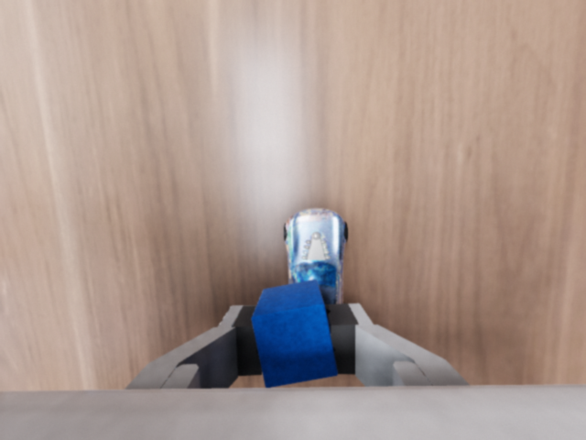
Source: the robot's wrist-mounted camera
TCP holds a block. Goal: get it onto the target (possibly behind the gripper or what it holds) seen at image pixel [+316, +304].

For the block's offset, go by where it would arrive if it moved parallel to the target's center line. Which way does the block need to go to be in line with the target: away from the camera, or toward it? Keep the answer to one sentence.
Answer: It needs to go away from the camera.
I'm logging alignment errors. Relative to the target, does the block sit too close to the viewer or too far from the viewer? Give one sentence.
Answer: It sits too close to the viewer.
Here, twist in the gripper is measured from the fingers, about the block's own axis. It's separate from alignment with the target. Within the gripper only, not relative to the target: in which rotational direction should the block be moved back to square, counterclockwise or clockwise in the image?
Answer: Clockwise
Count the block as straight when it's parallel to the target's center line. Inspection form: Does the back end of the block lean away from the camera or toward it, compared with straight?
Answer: The back end leans 4.0° toward the camera.
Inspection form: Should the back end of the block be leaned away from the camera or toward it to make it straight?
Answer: The back end should be leaned 4.0° away from the camera.
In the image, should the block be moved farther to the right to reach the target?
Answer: Yes
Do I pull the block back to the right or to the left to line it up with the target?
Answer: right
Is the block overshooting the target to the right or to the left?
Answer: left
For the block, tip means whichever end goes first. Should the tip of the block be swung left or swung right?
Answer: It should be swung right.
